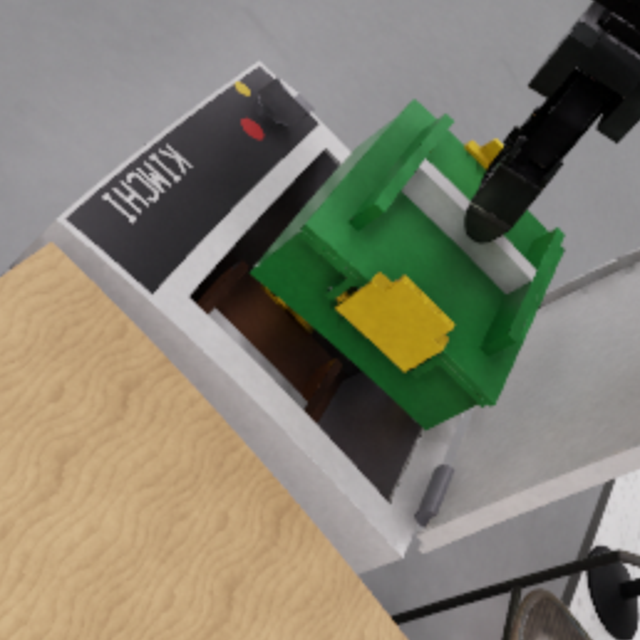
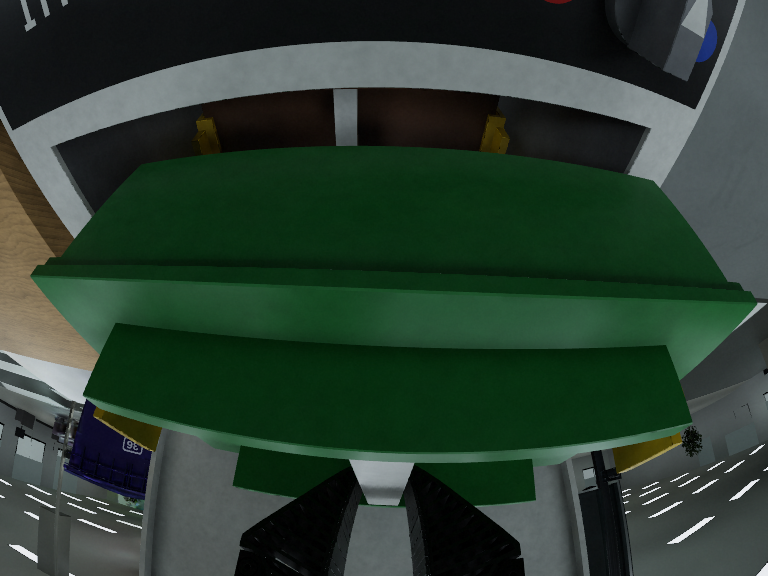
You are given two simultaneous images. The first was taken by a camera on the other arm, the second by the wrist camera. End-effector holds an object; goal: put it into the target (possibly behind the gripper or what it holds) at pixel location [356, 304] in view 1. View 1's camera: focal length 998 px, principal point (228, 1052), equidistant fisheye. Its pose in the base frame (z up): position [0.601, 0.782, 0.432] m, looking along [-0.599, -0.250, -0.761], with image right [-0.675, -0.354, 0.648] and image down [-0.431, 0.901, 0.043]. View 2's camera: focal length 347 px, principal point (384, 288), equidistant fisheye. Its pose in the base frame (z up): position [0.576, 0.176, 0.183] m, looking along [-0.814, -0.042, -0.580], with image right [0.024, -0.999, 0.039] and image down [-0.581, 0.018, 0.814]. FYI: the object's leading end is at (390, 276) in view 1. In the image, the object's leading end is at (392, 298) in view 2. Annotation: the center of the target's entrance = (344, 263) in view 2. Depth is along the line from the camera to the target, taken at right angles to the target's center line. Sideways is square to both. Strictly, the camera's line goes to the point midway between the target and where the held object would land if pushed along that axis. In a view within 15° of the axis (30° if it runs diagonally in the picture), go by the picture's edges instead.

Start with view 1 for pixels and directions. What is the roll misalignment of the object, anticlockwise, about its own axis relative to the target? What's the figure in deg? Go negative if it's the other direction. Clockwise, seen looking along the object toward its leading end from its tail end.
1.5
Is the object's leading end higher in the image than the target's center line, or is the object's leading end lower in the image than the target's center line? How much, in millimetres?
5.7 mm higher
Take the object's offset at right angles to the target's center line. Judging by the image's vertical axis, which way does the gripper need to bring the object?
Down
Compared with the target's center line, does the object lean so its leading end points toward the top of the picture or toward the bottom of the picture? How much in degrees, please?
4.3 degrees down
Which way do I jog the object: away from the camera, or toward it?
toward
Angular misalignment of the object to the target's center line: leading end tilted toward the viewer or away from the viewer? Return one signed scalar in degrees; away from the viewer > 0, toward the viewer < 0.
6.6
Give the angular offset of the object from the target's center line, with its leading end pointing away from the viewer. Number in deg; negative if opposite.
6.6
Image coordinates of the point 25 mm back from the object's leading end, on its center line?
(415, 259)
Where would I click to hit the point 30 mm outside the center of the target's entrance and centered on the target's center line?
(391, 285)
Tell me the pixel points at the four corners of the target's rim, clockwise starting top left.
(325, 147), (475, 316), (390, 504), (187, 296)
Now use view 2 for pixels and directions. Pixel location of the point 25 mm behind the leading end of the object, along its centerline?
(390, 346)
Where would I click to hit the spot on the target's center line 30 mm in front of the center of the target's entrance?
(342, 316)
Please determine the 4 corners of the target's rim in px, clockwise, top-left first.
(50, 146), (652, 128), (524, 337), (189, 342)
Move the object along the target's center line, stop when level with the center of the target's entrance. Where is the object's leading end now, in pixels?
(390, 262)
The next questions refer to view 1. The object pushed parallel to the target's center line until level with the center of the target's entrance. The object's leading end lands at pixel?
(365, 289)
